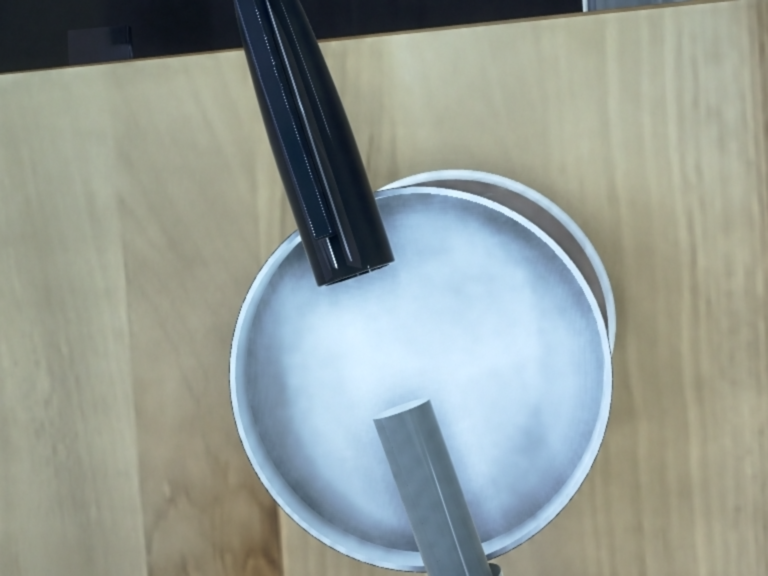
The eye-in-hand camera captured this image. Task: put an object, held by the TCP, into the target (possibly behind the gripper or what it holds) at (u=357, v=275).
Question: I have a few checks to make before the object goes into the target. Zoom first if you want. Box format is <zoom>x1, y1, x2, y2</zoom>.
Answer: <zoom>200, 176, 600, 576</zoom>
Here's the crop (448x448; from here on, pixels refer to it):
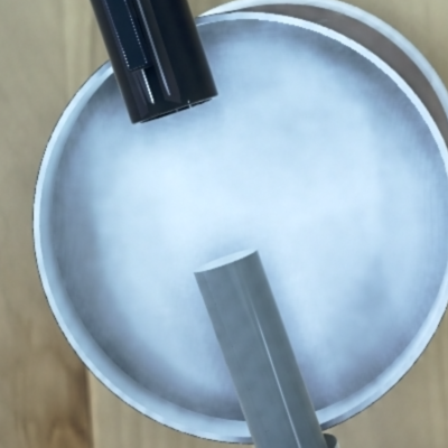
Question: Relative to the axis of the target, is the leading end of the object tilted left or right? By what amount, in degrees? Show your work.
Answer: Leading end at (225, 260)
20 mm back along its center line: (276, 405)
If it were straight, that would be at (274, 405)
The difference has a component of 2.3 px right
At about 7.65 px/mm, that's 2.3 / 7.65 = 0.3 mm
Its tail end leans asin(0.3 / 20) = 1° that way, so its leading end points left
Final answer: left, 1°
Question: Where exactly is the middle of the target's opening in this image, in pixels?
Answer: (175, 110)
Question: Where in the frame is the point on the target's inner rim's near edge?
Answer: (175, 109)
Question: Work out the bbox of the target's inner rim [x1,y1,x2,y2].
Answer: [139, 98, 212, 123]
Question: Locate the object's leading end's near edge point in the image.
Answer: (226, 264)
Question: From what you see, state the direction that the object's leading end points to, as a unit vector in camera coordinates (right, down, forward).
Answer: [-0.33, -0.94, 0.03]
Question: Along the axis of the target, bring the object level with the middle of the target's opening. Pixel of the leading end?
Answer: (175, 110)
